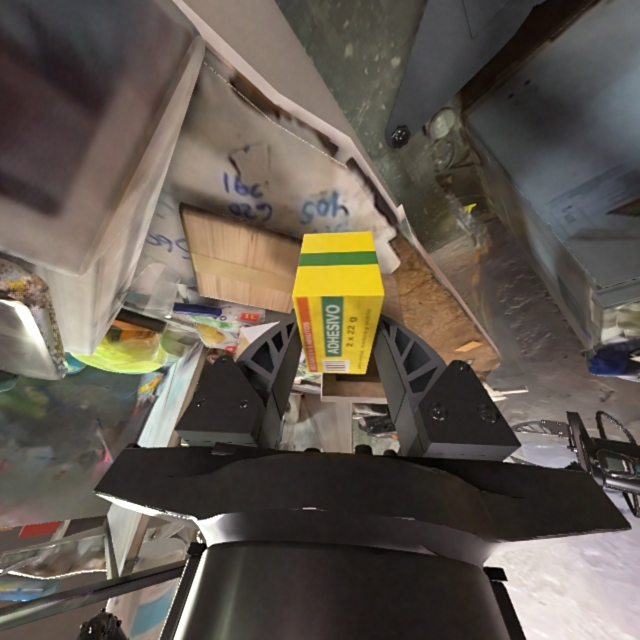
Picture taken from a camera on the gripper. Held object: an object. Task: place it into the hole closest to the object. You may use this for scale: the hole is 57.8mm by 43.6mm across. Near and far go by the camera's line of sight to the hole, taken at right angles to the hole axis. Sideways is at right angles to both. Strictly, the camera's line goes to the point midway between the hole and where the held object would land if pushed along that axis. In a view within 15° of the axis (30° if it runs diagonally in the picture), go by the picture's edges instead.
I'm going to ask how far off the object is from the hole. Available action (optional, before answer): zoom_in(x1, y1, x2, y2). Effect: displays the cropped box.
zoom_in(250, 230, 480, 460)
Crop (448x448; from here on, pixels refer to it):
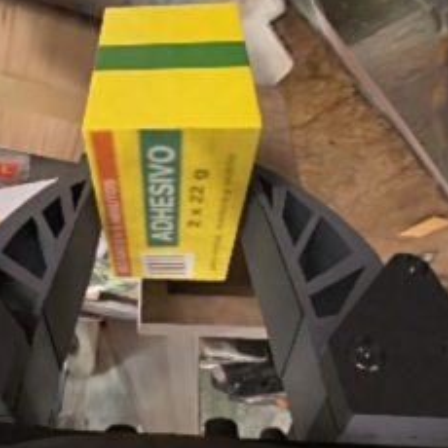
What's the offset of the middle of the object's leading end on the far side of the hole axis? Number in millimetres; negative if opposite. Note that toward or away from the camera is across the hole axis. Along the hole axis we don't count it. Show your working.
Leading end at (168, 217), hole at (214, 231)
Gap along the axis ≈ 16.7 mm
Pushed straight in, it lands at (164, 233)
Its miss has a component of 19.9 px towards the camera
Scale that way ≈ 2.03 px/mm
Offset = 19.9 / 2.03 = 9.8 mm
Answer: -9.8
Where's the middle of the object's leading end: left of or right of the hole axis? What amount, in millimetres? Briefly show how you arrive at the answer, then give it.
Leading end at (168, 217), hole at (214, 231)
Gap along the axis ≈ 16.7 mm
Pushed straight in, it lands at (164, 233)
Its miss has a component of 46.0 px left
Scale that way ≈ 2.26 px/mm
Offset = 46.0 / 2.26 = 20.4 mm
Answer: Left, 20.4 mm
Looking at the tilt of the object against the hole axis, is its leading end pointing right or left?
Right
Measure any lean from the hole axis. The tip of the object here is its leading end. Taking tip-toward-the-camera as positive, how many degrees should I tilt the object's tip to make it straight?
-6 degrees
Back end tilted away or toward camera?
away
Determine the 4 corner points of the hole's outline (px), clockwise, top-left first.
(165, 174), (255, 178), (271, 298), (167, 294)
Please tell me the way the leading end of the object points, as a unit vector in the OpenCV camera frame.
[0.07, 0.64, 0.76]
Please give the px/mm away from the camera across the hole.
2.0
